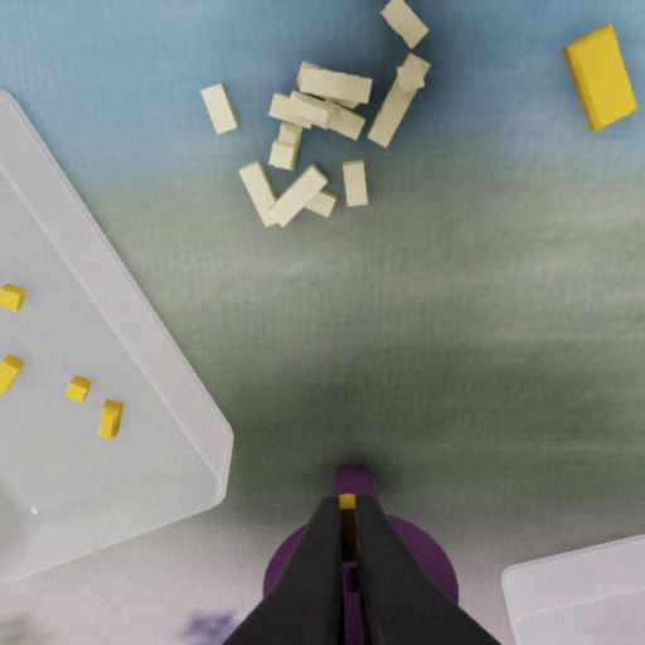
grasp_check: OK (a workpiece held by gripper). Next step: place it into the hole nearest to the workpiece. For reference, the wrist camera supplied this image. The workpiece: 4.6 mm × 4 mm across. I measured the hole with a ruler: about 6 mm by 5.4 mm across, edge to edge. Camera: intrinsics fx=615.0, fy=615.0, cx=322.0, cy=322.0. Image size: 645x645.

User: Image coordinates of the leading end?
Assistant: [349, 551]
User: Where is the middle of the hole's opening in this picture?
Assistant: [359, 579]
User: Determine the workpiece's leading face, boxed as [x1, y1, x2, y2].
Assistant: [338, 541, 360, 561]
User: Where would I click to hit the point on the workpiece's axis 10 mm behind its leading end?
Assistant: [347, 508]
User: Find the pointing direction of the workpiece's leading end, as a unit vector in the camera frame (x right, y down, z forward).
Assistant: [0.05, 0.90, 0.42]
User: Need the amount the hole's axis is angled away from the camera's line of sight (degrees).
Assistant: 41 deg
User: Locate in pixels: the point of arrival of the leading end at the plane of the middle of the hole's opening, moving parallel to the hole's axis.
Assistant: [351, 601]
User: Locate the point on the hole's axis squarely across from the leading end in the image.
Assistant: [357, 530]
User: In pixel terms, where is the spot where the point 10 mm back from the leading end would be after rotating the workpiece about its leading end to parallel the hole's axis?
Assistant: [347, 509]
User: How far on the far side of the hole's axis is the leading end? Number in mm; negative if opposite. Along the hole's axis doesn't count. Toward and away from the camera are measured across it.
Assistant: -5.2
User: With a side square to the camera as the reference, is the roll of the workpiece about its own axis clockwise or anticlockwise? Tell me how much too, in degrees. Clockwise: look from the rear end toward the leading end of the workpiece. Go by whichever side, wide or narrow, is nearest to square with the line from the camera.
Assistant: 0 deg
